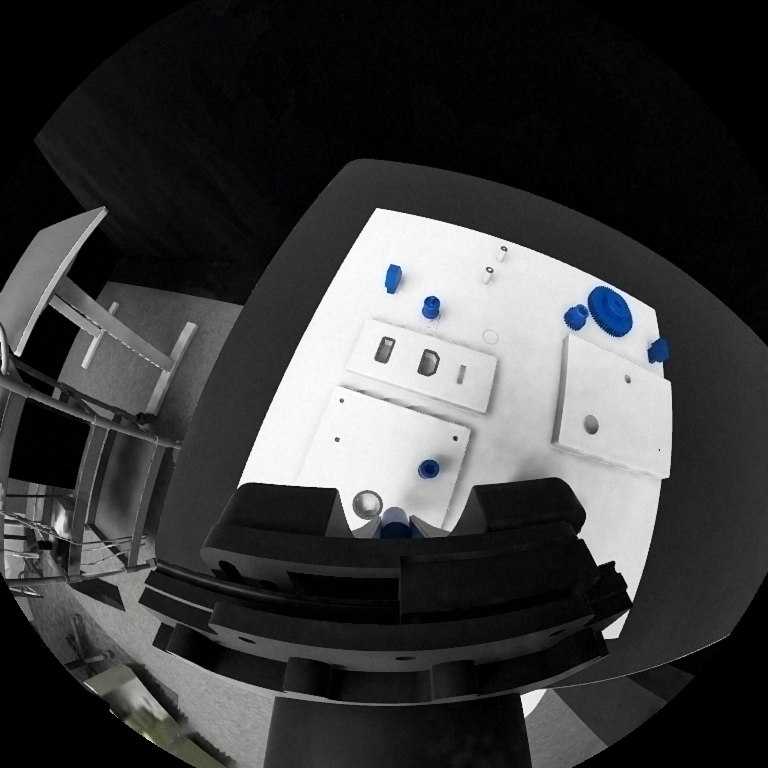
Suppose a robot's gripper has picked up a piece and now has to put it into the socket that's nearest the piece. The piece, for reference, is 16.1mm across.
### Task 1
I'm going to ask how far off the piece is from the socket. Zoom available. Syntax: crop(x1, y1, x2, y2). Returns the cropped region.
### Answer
crop(340, 440, 450, 550)
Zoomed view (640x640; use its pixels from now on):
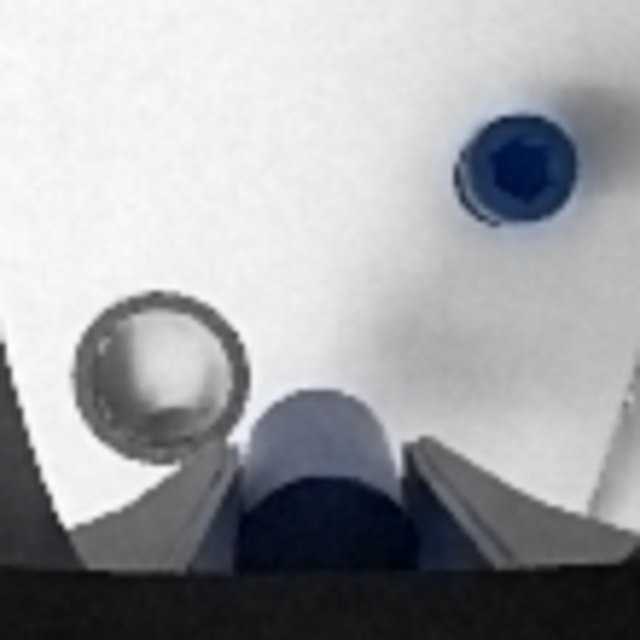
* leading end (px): (317, 456)
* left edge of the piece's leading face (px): (245, 456)
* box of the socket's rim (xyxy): [91, 310, 231, 446]
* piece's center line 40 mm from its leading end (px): (324, 540)
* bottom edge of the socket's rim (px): (160, 447)
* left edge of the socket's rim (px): (90, 377)
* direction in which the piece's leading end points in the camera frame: [0.02, 0.26, 0.97]

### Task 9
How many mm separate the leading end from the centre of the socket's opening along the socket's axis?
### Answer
Unclear when looking along the axis: roughly 0 to 22 mm. A look from the side would help.
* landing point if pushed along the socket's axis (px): (316, 440)

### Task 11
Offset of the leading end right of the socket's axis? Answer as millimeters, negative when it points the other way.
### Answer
19.0

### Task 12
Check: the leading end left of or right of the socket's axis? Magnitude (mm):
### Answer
right, 19.0 mm

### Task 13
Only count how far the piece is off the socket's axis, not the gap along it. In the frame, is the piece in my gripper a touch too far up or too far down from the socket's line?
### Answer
down

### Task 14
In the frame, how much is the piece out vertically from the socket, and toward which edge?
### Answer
7.7 mm, toward the bottom edge

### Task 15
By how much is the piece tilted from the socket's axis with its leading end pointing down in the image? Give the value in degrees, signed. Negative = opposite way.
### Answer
-4.8

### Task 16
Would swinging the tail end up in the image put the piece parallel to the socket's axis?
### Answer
yes
